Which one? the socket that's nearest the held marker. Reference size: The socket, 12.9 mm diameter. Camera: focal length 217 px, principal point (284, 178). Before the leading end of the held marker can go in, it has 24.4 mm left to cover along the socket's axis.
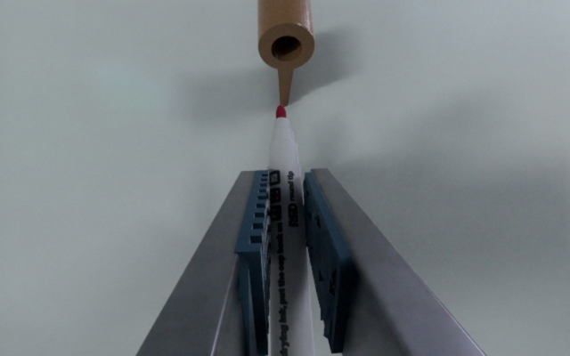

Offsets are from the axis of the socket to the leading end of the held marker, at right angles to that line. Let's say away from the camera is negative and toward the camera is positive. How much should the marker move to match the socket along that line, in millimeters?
+2.9 mm

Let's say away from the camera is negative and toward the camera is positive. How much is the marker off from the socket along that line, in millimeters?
-2.9 mm

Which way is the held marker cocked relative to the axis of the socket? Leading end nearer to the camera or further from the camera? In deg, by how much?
3 degrees further

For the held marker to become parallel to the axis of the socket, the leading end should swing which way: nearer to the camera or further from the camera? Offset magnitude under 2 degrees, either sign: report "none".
nearer

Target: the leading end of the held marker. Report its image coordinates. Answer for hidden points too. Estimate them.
(280, 105)

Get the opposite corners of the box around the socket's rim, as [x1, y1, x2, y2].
[271, 35, 301, 61]

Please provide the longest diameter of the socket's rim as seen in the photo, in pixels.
31

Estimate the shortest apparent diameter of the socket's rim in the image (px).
25

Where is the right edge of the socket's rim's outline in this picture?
(302, 48)

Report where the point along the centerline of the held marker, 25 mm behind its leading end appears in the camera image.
(283, 163)

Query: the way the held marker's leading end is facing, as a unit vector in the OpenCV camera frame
[-0.05, -0.95, 0.30]

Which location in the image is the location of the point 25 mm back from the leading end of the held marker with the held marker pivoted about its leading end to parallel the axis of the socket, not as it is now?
(283, 164)

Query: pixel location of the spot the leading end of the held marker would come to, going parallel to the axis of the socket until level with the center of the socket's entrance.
(278, 55)
